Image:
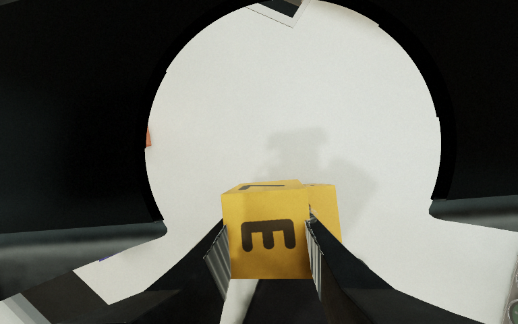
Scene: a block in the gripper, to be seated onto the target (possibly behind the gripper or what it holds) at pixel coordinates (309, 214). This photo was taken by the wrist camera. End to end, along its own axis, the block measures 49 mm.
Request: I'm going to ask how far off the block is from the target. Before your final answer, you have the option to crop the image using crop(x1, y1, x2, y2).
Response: crop(160, 94, 390, 324)
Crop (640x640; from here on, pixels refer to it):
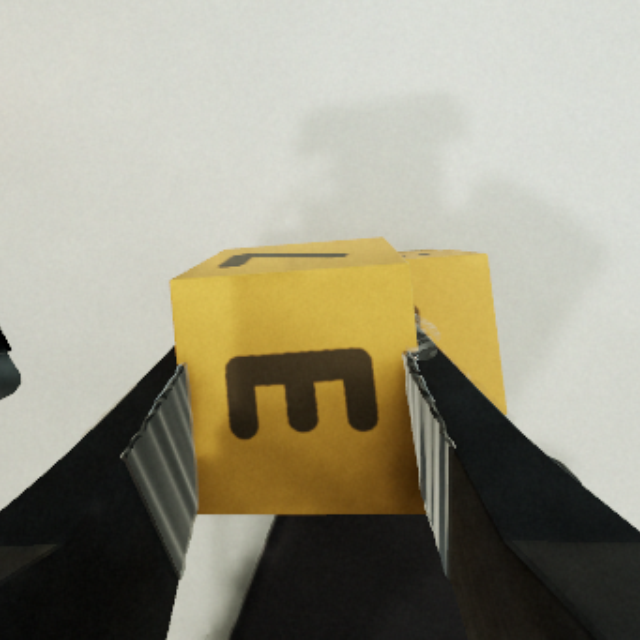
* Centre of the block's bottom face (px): (309, 322)
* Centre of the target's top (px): (416, 336)
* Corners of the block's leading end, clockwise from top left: (224, 248), (383, 236), (399, 400), (238, 405)
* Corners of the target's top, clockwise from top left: (331, 263), (488, 252), (508, 416), (345, 420)
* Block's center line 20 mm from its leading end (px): (305, 344)
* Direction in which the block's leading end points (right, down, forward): [0.13, 0.00, 0.99]
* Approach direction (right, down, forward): [0.13, 0.10, 0.99]
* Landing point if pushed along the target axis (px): (311, 317)

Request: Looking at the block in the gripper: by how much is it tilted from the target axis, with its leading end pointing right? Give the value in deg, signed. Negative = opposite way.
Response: 0

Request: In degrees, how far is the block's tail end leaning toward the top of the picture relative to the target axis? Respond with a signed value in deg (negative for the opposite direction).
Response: -6

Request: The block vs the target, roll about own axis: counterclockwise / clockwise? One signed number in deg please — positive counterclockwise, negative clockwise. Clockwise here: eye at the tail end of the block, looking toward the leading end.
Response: 0

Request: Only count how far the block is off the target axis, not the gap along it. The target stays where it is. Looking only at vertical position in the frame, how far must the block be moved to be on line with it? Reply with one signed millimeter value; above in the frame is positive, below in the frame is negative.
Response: -5.3 mm

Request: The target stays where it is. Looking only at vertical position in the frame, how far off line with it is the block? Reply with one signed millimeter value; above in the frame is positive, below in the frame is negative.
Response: +5.3 mm
